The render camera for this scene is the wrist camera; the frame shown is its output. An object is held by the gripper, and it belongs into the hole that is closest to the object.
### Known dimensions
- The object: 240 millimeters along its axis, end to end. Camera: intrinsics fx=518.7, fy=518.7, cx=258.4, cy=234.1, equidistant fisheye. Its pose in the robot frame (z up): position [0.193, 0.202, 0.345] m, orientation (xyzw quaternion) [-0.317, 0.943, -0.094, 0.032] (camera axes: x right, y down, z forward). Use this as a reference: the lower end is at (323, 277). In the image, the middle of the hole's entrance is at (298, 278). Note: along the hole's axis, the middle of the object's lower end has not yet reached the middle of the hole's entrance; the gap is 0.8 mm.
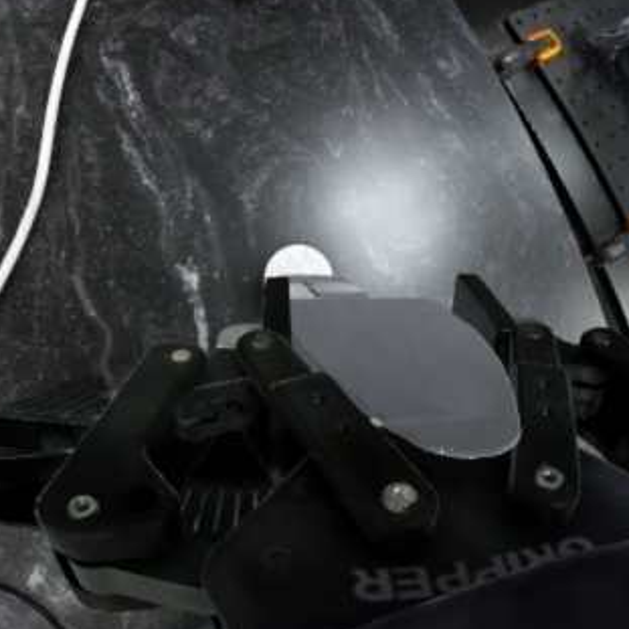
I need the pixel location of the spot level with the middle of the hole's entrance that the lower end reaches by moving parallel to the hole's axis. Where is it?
(323, 277)
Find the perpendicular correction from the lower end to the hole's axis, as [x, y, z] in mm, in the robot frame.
[11.6, 9.2, 0.0]
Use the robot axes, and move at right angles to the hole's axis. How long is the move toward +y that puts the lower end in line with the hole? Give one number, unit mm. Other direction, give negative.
+9.2
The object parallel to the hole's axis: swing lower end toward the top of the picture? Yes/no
no
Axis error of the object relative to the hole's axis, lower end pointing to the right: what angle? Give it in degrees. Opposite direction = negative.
+1
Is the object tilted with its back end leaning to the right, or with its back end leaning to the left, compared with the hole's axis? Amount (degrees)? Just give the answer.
1 degree left
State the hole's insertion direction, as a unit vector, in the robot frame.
[0.00, 0.00, -1.00]
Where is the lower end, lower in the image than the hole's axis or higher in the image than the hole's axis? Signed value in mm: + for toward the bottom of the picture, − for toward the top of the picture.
-0.3
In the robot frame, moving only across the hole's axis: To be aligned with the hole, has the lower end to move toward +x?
yes
